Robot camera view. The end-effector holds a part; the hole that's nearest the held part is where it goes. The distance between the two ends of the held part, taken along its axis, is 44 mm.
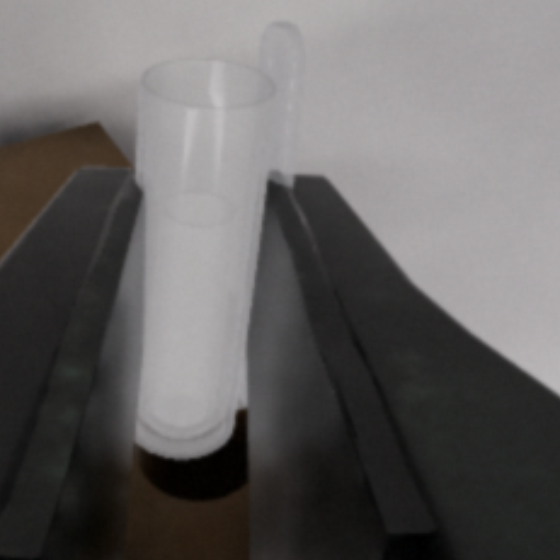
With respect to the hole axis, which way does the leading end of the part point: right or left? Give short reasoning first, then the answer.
Leading end at (194, 417)
30 mm back along its center line: (217, 176)
If it were straight, that would be at (190, 202)
The difference has a component of 27.2 px right
At about 11.32 px/mm, that's 27.2 / 11.32 = 2.4 mm
Its rear end leans asin(2.4 / 30) = 5° that way, so its leading end points left
Answer: left

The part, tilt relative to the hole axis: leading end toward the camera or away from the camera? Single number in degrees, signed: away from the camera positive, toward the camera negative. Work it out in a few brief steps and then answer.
If it were straight, the part would be seen about 38° from end-on
It's seen about 46° from end-on
Its rear end leans 46 - 38 = 8° away from the camera, so its leading end points toward the camera
Answer: -8

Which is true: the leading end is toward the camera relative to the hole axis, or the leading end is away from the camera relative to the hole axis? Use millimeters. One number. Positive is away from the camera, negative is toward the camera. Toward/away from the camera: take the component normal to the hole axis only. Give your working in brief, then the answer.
Leading end at (194, 417), hole at (213, 442)
Gap along the axis ≈ 7.6 mm
Pushed straight in, it lands at (194, 456)
Its miss has a component of 13.7 px toward the camera
Scale that way ≈ 6.82 px/mm
Offset = 13.7 / 6.82 = 2.0 mm
Answer: -2.0
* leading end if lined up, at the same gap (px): (214, 402)
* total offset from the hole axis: 3.0 mm
